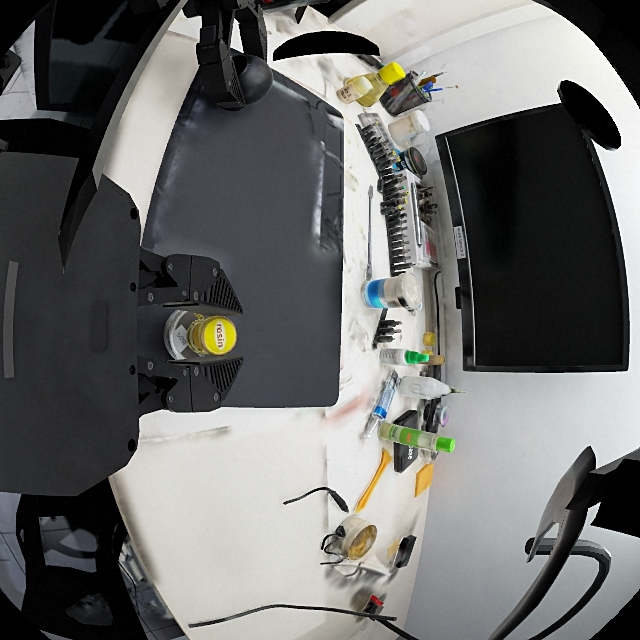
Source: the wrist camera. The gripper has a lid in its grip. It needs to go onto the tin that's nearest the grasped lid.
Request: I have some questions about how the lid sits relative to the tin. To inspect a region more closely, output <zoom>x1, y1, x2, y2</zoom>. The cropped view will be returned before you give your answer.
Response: <zoom>160, 290, 260, 390</zoom>
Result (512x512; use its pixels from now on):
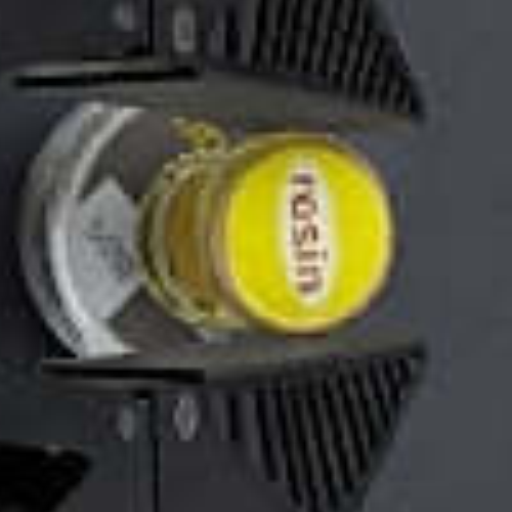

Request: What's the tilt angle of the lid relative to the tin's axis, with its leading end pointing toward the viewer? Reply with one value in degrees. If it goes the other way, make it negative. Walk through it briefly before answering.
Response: Leading end at (287, 234)
10 mm back along its center line: (311, 233)
If it were straight, that would be at (313, 234)
The difference has a component of 1.7 px toward the viewer
At about 6.34 px/mm, that's 1.7 / 6.34 = 0.3 mm
Its rear end leans asin(0.3 / 10) = 2° that way, so its leading end points away from the viewer
So: -2
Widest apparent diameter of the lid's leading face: 201 px
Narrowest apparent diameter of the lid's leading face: 183 px
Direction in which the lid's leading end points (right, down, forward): [-0.65, 0.06, 0.75]
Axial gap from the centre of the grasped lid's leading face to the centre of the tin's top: 22.0 mm
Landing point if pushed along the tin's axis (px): (238, 234)
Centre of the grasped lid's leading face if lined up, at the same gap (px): (288, 239)
